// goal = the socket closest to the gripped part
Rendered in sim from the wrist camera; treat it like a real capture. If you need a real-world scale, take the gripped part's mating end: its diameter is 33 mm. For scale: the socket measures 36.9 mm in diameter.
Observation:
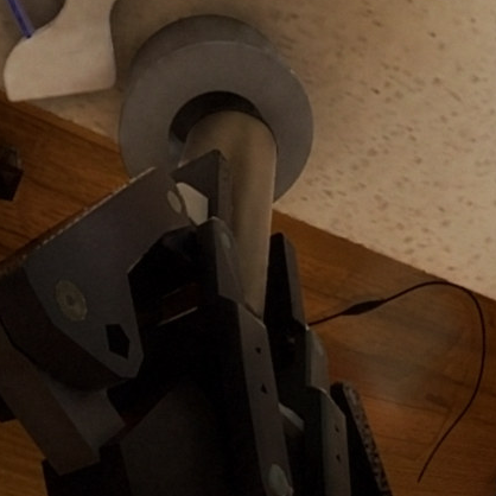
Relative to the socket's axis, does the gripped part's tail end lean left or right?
Left
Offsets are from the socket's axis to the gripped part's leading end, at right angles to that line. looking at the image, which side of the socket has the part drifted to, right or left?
right
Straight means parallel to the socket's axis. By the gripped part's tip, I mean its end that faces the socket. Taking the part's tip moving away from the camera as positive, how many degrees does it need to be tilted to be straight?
8.8°
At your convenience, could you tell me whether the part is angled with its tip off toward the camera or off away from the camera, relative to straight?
Toward
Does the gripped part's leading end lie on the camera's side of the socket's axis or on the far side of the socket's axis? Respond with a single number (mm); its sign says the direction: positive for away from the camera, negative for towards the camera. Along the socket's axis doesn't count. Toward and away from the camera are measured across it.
0
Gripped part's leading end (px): [231, 146]
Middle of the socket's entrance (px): [217, 137]
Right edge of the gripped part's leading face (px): [277, 140]
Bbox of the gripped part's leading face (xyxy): [185, 106, 277, 182]
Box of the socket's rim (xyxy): [168, 90, 266, 182]
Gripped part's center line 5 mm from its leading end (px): [230, 154]
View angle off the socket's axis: 23.7°
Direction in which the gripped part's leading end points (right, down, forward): [0.07, -0.58, 0.81]
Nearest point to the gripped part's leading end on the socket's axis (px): [220, 150]
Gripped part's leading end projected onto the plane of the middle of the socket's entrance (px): [227, 134]
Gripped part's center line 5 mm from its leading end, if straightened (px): [233, 152]
